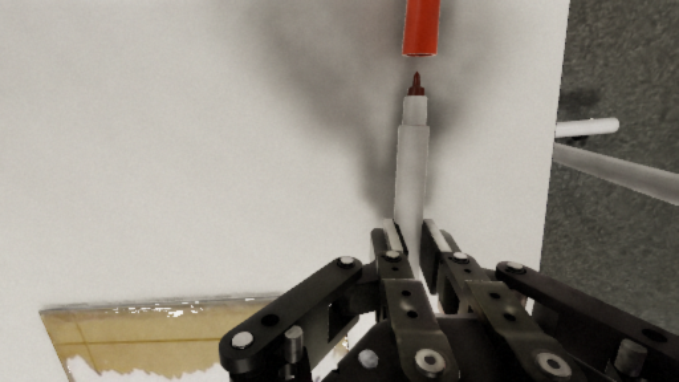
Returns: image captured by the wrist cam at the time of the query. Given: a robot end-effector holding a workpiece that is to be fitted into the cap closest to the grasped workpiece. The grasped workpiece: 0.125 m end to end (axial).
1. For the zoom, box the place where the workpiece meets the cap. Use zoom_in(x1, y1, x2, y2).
zoom_in(340, 20, 480, 160)
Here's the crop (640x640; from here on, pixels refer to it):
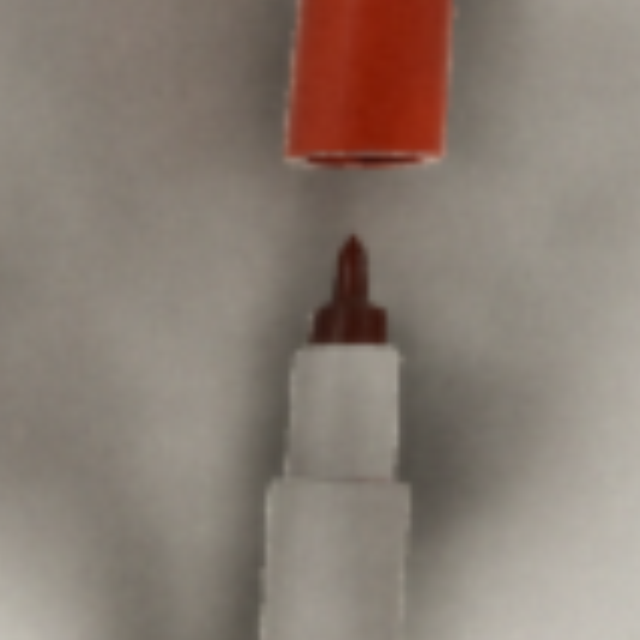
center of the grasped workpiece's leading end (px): (353, 232)
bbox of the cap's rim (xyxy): [303, 155, 421, 166]
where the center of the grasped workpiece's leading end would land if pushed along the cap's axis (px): (359, 161)
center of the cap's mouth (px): (362, 161)
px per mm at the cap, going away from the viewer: 1.0

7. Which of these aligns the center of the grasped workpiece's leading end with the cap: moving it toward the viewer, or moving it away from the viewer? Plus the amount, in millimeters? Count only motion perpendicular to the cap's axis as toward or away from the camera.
Hard to tell from this view: probably between 21.0 mm toward and 5.0 mm away. A closer look or another angle would help.

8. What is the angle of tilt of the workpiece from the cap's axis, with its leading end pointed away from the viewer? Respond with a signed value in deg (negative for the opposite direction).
8
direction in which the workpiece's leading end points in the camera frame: [0.02, -0.99, -0.17]
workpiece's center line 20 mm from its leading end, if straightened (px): (337, 426)
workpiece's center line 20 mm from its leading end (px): (342, 426)
